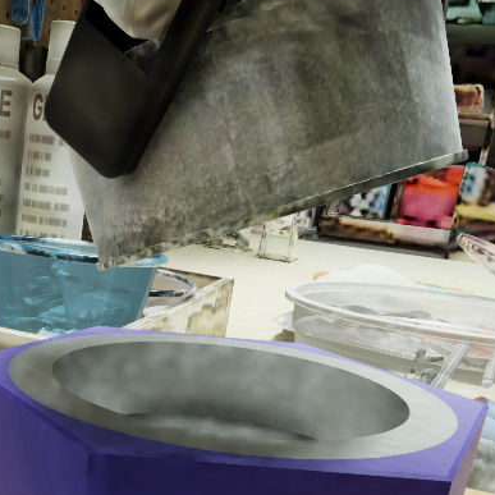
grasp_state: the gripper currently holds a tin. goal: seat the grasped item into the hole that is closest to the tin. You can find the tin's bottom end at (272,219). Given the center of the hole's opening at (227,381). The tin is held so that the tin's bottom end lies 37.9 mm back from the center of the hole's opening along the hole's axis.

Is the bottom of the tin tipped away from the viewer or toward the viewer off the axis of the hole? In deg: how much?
toward, 3°
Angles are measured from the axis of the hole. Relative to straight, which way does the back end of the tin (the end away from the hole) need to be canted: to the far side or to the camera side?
Camera side
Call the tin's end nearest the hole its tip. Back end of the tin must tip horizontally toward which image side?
Right
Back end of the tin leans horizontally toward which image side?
Left
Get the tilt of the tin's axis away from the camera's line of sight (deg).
90°
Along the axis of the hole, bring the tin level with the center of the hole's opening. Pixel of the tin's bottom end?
(247,379)
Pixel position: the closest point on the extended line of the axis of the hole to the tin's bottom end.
(251,218)
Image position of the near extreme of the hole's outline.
(216,434)
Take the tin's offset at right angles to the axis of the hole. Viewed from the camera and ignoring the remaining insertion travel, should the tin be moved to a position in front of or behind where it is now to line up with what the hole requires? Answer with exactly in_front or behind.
in_front
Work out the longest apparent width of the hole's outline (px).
360 px
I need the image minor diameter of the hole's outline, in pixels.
88 px
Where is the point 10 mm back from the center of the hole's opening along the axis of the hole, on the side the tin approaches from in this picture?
(233,340)
